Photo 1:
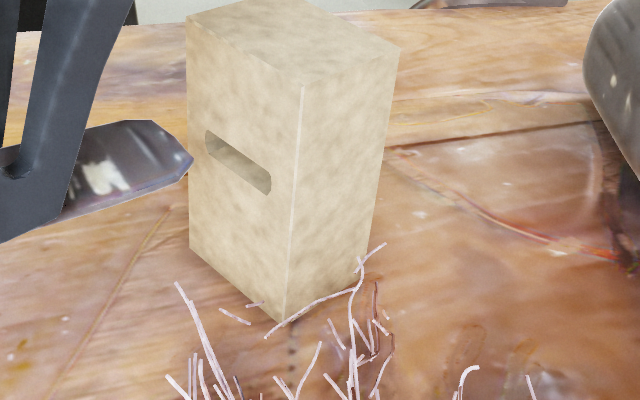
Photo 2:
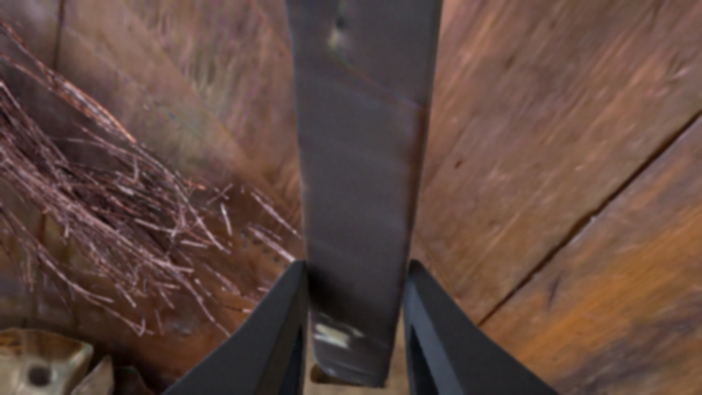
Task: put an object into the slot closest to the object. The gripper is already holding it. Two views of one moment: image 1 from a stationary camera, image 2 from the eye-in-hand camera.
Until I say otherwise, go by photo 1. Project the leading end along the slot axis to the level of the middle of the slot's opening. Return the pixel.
[237, 121]

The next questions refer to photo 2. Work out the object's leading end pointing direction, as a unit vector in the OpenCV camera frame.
[-0.01, 0.74, 0.67]

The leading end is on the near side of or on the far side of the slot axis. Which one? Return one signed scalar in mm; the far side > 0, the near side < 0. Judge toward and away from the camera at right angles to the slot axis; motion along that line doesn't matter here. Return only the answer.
-12.9

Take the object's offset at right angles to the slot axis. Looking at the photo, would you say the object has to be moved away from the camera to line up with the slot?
Yes

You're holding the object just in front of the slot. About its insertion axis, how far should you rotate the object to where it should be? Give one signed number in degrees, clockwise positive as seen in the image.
-13°

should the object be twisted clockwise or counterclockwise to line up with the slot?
counterclockwise

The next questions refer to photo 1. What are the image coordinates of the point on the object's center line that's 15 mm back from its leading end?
[127, 159]

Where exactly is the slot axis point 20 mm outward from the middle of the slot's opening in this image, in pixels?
[176, 188]

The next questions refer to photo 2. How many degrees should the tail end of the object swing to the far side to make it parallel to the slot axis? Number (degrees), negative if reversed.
6

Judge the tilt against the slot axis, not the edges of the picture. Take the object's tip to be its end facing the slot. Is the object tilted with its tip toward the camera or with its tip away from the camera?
It's tilted 6° with its tip away from the camera.

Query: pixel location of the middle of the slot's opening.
[350, 375]

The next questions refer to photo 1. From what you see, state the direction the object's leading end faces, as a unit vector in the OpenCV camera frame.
[0.70, -0.28, 0.66]

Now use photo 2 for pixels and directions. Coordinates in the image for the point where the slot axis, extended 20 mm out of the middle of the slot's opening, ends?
[351, 340]

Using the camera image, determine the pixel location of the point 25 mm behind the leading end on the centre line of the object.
[350, 334]

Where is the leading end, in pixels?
[349, 378]

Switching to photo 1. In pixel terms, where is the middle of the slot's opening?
[236, 162]

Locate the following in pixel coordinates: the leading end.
[179, 144]

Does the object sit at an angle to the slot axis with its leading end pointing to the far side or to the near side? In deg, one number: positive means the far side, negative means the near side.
4

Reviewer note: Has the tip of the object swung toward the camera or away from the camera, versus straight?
The tip has swung 4° away from the camera.

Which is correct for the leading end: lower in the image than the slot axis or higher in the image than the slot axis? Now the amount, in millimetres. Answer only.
10.0 mm higher

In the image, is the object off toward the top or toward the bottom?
Top
